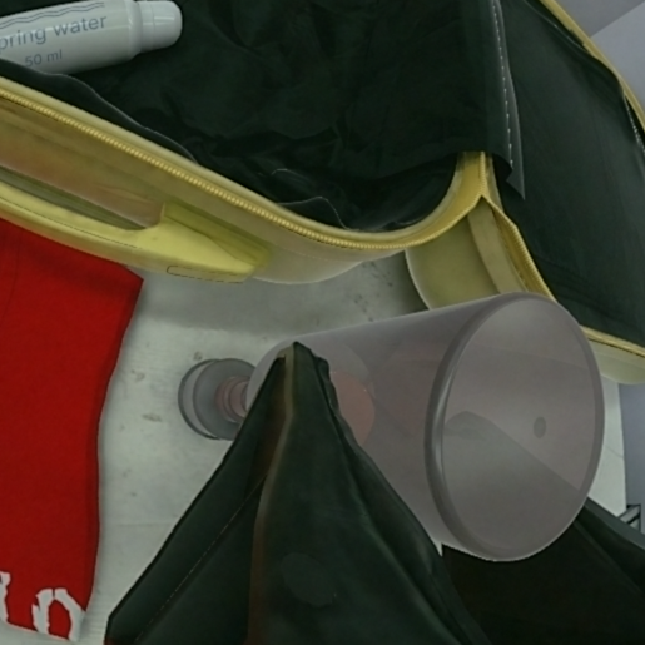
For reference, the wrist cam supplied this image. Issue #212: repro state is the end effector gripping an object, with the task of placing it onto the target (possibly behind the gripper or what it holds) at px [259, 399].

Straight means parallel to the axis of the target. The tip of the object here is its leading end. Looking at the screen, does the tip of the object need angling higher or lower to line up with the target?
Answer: Lower
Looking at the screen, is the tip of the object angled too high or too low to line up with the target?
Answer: Too high
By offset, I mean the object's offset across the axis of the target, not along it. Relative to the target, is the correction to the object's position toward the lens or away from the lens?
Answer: Toward the lens
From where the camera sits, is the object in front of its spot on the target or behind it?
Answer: behind
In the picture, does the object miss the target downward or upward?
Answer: It misses downward in the picture.
